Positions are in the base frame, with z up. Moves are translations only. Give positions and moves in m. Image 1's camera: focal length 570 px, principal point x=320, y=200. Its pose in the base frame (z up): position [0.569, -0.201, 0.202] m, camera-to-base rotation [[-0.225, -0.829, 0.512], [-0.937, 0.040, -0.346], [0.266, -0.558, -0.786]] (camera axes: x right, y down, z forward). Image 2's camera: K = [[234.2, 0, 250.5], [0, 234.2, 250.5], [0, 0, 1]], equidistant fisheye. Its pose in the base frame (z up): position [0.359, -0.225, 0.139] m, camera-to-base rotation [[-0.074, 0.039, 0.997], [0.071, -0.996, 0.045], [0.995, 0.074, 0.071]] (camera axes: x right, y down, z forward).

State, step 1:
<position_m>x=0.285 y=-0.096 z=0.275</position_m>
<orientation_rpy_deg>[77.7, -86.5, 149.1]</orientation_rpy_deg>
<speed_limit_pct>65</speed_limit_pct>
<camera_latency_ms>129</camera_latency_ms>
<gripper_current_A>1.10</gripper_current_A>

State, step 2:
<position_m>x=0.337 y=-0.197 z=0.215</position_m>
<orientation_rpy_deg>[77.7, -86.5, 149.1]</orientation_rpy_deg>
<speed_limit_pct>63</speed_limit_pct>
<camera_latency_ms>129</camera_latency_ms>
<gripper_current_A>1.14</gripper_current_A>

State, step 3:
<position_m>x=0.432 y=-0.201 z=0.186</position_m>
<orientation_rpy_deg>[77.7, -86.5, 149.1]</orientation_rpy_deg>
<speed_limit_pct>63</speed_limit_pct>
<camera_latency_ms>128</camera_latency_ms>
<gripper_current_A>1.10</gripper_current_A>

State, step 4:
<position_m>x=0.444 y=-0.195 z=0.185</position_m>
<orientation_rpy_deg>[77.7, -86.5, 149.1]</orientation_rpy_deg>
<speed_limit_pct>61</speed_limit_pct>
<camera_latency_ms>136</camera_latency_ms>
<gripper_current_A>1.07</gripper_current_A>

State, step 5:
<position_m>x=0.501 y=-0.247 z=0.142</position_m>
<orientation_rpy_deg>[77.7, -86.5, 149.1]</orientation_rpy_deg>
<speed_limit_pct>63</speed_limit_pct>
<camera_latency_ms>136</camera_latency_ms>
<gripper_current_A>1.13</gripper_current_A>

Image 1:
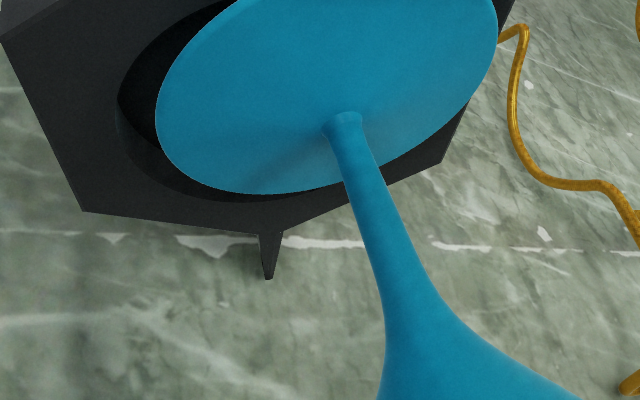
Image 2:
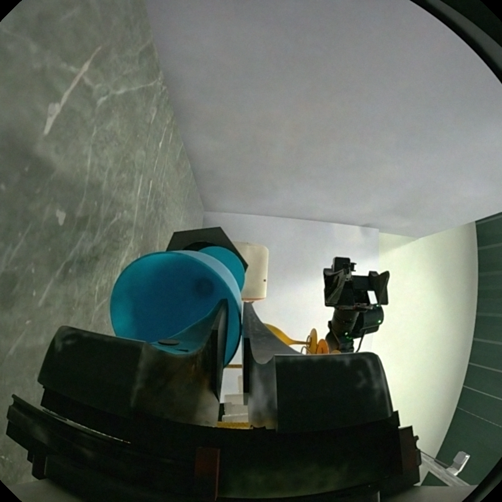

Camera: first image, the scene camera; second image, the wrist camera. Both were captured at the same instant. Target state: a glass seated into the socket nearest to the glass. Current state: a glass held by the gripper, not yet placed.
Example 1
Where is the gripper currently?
x=0.501 y=-0.247 z=0.142
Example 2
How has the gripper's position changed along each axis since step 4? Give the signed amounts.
x=0.057 y=-0.052 z=-0.043
